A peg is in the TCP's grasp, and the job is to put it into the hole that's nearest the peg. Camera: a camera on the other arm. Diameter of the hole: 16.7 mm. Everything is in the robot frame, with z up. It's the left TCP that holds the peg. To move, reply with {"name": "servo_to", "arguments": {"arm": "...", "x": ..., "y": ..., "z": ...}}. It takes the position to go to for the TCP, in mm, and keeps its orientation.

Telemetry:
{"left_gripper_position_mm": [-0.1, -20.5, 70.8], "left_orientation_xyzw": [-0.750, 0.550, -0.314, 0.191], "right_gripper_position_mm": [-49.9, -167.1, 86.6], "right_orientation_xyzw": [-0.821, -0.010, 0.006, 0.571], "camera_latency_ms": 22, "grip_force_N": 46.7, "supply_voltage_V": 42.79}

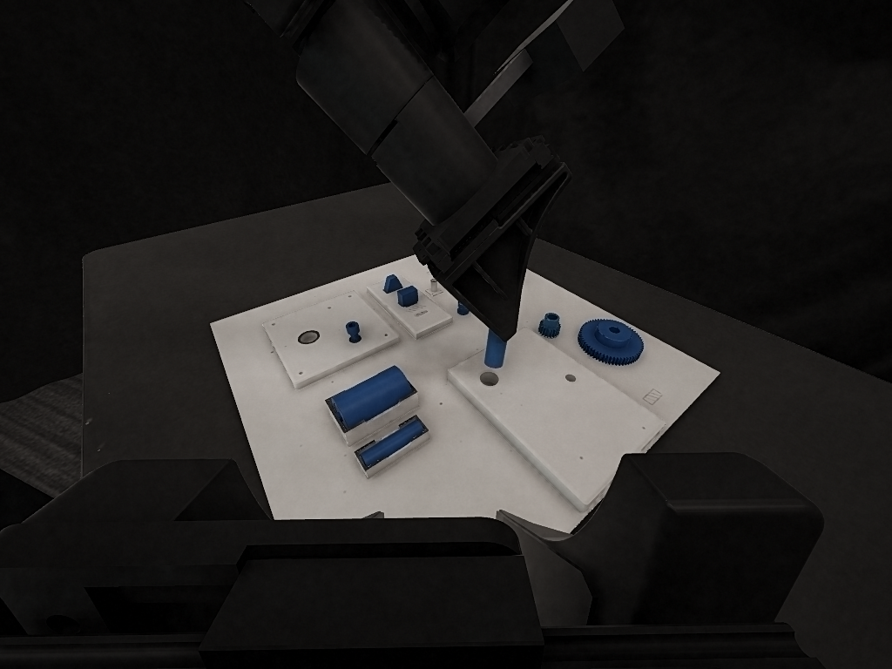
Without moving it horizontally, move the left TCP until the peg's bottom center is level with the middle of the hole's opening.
{"name": "servo_to", "arguments": {"arm": "left", "x": -0.1, "y": -20.5, "z": 46.4}}
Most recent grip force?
46.7 N
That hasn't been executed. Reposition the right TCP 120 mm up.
{"name": "servo_to", "arguments": {"arm": "right", "x": -49.9, "y": -167.1, "z": 206.6}}
